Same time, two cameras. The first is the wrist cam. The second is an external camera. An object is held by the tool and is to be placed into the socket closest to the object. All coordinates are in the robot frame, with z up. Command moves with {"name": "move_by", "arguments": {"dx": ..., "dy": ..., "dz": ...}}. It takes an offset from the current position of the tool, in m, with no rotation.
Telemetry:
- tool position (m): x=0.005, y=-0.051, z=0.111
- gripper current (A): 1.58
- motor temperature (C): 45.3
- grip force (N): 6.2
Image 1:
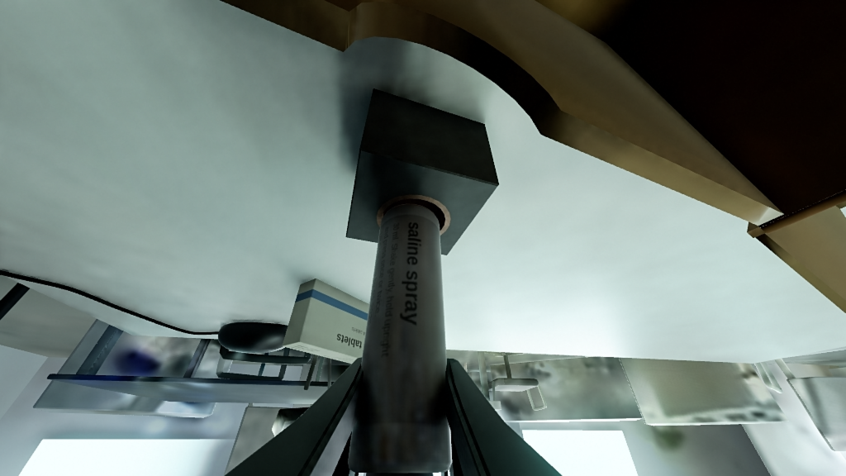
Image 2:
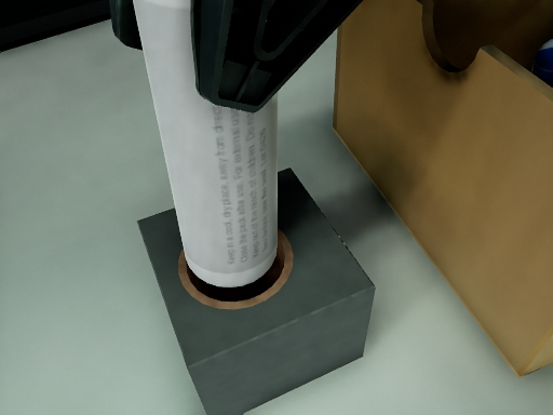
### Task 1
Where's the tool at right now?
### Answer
x=0.005, y=-0.051, z=0.111
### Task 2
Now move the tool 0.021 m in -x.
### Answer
{"name": "move_by", "arguments": {"dx": -0.021, "dy": 0.000, "dz": 0.000}}
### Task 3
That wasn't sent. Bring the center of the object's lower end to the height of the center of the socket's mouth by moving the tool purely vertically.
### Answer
{"name": "move_by", "arguments": {"dx": 0.000, "dy": 0.000, "dz": -0.001}}
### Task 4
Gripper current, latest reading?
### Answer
1.58 A
